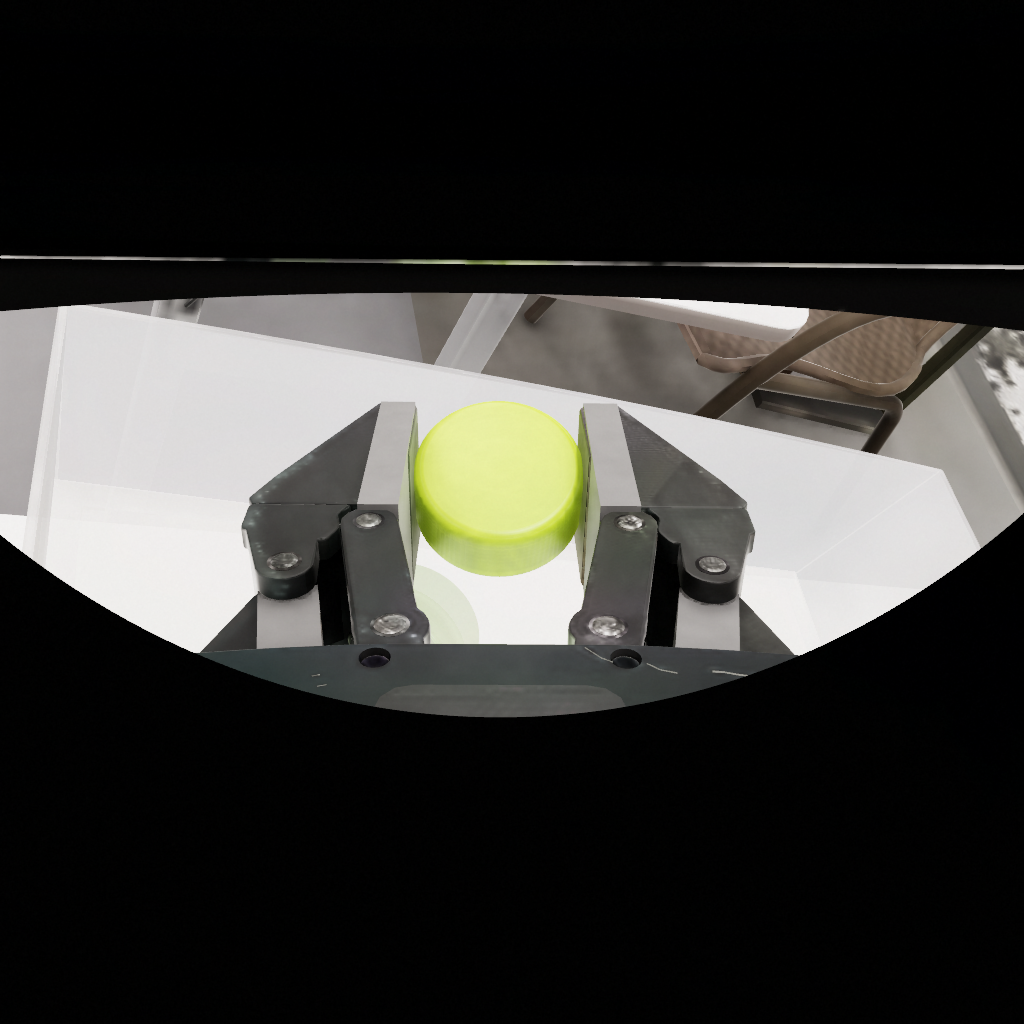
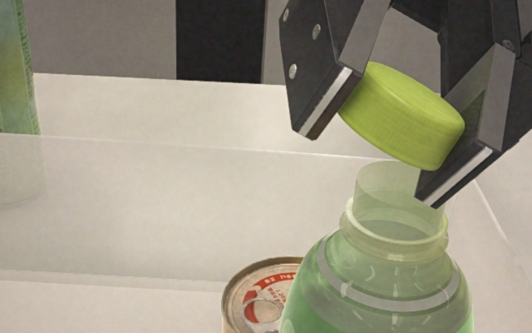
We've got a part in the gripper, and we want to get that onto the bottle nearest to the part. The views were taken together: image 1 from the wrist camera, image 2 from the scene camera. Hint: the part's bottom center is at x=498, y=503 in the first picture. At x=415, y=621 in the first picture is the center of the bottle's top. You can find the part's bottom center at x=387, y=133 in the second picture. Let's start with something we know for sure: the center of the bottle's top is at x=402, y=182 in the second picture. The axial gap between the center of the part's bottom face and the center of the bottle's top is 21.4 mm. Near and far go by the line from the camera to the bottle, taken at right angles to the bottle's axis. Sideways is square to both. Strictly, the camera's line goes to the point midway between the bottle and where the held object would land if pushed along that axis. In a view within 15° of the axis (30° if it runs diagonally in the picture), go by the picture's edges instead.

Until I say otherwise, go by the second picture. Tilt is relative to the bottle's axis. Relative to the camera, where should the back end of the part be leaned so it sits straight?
Toward the camera
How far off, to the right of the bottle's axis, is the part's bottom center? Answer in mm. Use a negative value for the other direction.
-6.0
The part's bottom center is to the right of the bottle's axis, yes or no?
no
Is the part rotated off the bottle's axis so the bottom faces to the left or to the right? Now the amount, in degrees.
23° left
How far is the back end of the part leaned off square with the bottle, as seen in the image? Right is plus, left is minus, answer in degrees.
23°
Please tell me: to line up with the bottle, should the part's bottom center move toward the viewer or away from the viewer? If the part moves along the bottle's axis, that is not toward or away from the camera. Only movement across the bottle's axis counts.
away
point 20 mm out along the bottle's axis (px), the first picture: x=456, y=565
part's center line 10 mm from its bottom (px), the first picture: x=498, y=472
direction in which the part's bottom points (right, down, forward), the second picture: [-0.46, 0.79, 0.40]
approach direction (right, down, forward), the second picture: [-0.06, 0.87, 0.49]
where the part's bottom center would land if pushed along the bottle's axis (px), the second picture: x=374, y=206
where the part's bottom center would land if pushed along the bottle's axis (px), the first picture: x=454, y=565
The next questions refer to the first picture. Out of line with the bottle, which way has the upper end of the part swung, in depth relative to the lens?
Toward the lens
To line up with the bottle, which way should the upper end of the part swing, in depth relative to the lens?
Away from the lens
